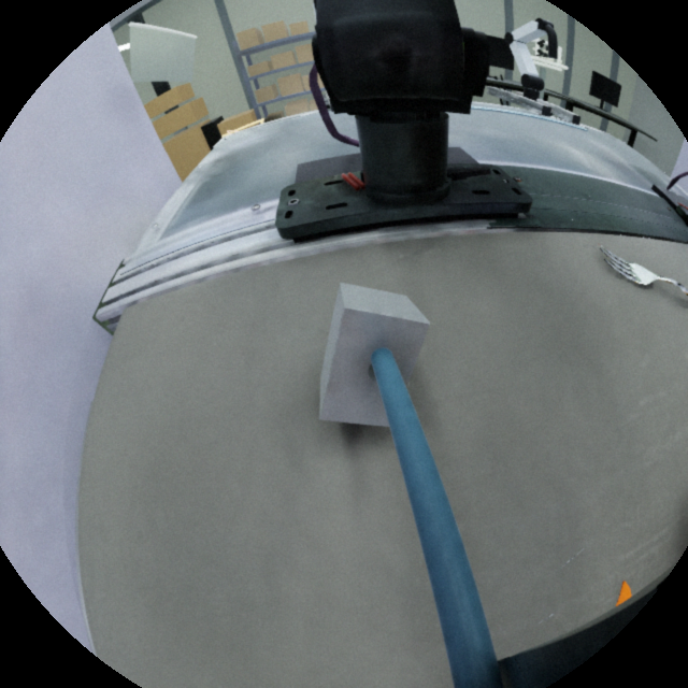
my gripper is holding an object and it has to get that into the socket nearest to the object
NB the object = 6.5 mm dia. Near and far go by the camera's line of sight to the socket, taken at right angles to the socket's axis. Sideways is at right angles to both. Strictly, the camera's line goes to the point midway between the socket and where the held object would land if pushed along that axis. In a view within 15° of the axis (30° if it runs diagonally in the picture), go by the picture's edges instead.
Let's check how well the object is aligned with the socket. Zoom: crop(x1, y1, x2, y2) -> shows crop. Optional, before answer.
crop(290, 300, 440, 450)
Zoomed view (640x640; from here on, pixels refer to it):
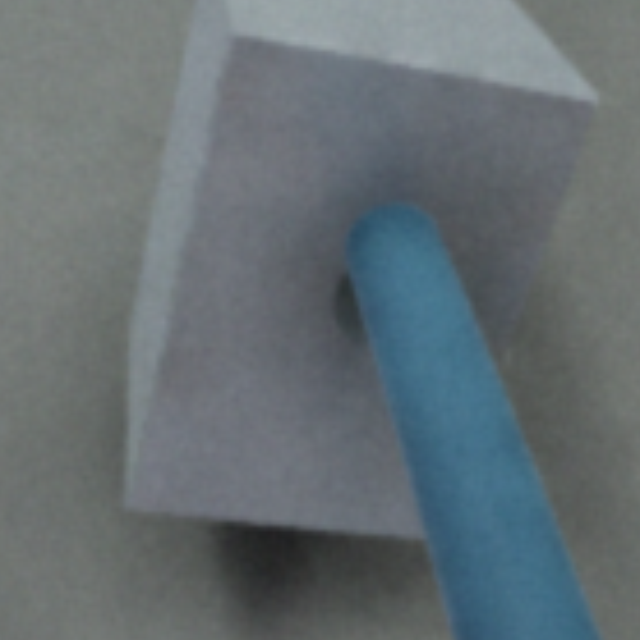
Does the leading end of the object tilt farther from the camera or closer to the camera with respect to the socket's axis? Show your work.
Leading end at (388, 236)
30 mm back along its center line: (501, 563)
If it were straight, that would be at (495, 540)
The difference has a component of 24.4 px farther from the camera
At about 13.67 px/mm, that's 24.4 / 13.67 = 1.8 mm
Its rear end leans asin(1.8 / 30) = 3° that way, so its leading end points closer to the camera
=> Closer
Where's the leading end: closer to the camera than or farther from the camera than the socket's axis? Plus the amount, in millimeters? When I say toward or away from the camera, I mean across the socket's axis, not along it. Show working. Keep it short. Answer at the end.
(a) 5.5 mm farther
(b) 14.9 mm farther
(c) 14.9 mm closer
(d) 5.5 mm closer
Leading end at (388, 236), socket at (395, 300)
Gap along the axis ≈ 0.4 mm
Pushed straight in, it lands at (387, 233)
Its miss has a component of 65.7 px closer to the camera
Scale that way ≈ 11.95 px/mm
Offset = 65.7 / 11.95 = 5.5 mm
=> d
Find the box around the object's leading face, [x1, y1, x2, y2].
[341, 195, 435, 276]
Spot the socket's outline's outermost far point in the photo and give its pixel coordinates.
(412, 348)
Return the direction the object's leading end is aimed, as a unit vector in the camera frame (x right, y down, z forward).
[-0.08, -0.50, 0.86]
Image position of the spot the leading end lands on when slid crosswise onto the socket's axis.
(396, 303)
